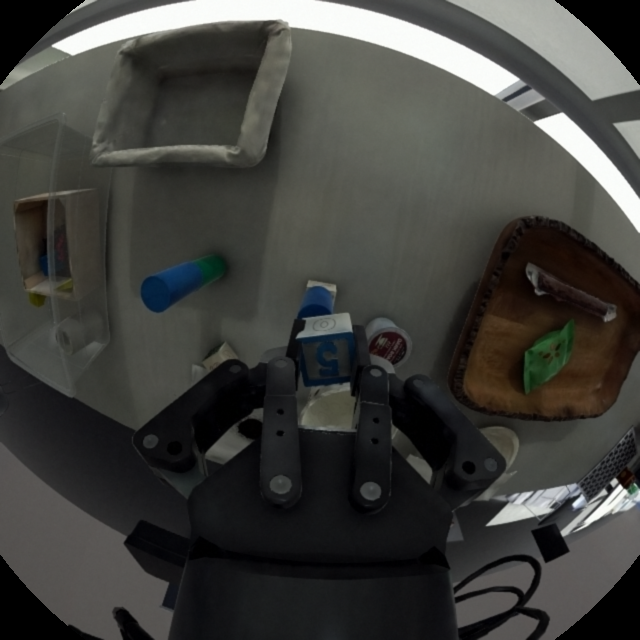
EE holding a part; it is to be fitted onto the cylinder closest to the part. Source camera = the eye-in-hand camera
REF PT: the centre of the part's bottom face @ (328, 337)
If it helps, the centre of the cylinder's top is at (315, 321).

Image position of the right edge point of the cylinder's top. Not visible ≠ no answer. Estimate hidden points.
(333, 322)
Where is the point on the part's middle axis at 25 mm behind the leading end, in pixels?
(327, 357)
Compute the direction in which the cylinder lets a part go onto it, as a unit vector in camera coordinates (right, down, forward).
[0.03, -0.36, 0.93]
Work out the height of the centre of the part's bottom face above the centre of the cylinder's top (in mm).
48.8 mm
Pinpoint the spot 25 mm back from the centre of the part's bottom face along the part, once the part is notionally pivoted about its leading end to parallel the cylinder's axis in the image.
(327, 357)
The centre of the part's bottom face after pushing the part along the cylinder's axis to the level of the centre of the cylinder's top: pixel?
(328, 311)
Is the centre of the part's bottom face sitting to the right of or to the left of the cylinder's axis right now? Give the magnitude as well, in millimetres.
right, 9.7 mm
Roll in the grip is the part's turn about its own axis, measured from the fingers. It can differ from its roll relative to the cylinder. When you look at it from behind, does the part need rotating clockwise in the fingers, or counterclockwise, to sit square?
clockwise
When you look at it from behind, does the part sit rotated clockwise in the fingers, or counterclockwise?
counterclockwise
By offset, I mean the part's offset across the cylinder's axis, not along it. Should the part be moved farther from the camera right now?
Yes
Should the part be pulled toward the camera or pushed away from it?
pushed
